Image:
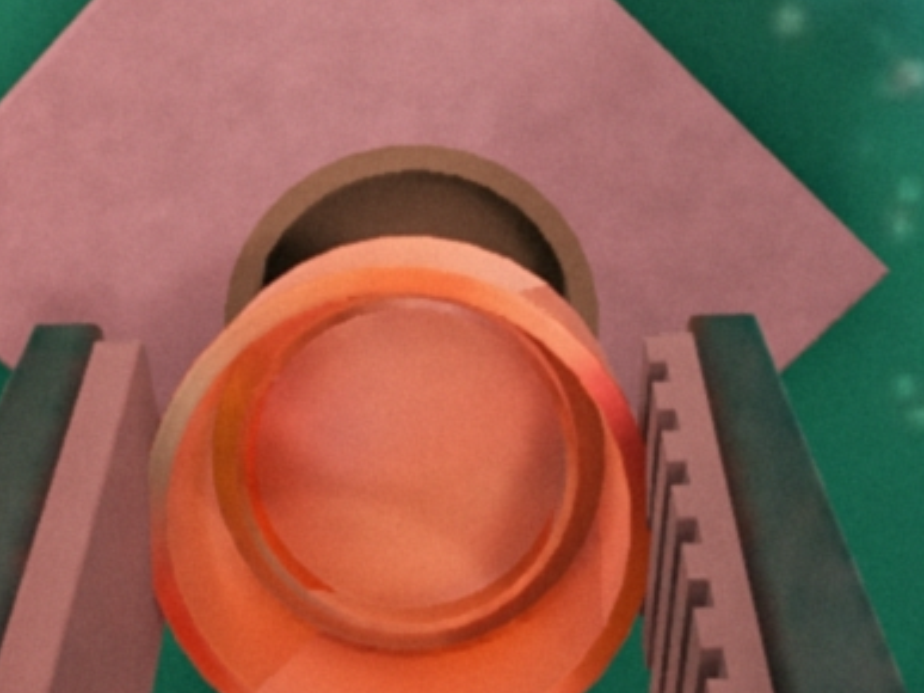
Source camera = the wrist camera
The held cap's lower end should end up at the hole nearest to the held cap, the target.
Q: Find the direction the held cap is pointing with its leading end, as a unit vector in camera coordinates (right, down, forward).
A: [0.00, -0.06, 1.00]
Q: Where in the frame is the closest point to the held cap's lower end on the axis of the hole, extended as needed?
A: (400, 519)
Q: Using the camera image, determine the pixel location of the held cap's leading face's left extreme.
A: (190, 439)
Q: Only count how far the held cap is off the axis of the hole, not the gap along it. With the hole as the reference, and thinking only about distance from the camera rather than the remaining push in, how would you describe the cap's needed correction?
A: Further from the camera
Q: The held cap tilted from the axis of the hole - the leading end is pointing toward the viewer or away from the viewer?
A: Away
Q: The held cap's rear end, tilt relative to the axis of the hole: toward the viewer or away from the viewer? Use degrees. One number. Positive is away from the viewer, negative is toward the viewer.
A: -9
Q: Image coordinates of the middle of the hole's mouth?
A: (411, 326)
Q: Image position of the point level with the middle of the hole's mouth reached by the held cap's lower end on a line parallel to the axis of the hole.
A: (417, 276)
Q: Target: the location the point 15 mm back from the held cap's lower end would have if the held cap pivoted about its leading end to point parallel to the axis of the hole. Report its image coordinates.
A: (403, 553)
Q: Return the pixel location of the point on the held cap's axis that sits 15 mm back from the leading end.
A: (404, 518)
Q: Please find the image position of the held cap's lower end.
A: (408, 451)
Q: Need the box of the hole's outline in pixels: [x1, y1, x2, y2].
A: [251, 171, 572, 475]
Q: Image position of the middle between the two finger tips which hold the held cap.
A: (398, 449)
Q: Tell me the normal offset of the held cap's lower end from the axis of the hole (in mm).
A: 5.5 mm
